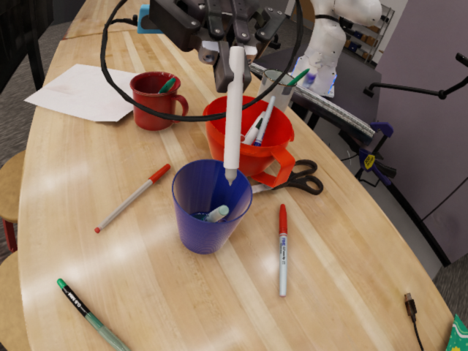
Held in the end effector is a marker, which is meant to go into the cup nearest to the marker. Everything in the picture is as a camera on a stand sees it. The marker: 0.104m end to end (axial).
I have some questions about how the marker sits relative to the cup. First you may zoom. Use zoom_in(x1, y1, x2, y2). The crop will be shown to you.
zoom_in(110, 140, 320, 350)
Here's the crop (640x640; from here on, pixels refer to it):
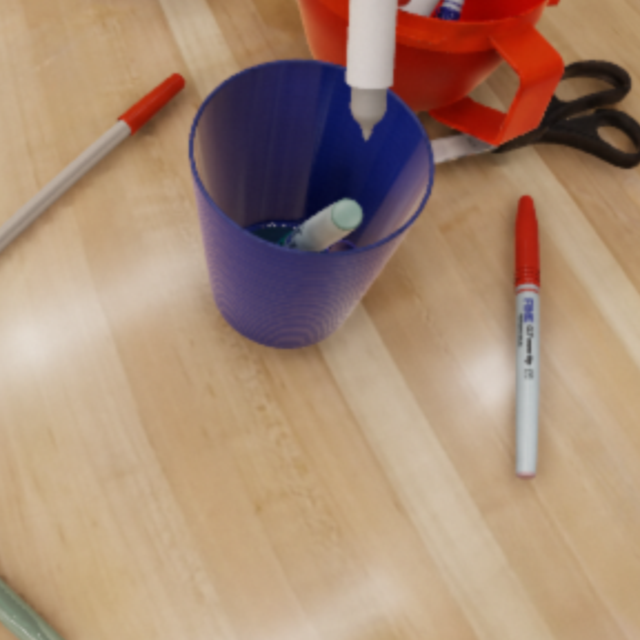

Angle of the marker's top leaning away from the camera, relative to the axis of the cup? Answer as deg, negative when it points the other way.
30

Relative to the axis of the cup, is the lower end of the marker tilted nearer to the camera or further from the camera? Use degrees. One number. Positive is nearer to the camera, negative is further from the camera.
30

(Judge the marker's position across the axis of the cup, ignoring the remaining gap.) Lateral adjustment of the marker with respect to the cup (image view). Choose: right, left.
Left

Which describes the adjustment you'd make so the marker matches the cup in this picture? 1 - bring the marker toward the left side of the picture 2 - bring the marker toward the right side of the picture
1

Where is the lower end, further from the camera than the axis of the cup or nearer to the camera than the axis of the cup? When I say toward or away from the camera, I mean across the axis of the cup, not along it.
Nearer

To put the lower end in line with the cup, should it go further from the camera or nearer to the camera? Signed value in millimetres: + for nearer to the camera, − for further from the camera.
-30

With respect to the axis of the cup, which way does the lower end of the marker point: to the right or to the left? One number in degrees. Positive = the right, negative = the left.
13

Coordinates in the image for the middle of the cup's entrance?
[313, 147]

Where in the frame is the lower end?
[366, 140]

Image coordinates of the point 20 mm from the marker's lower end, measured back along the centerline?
[370, 63]

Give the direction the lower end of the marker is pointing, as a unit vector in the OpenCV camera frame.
[-0.05, 0.96, 0.29]

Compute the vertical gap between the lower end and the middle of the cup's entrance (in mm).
45
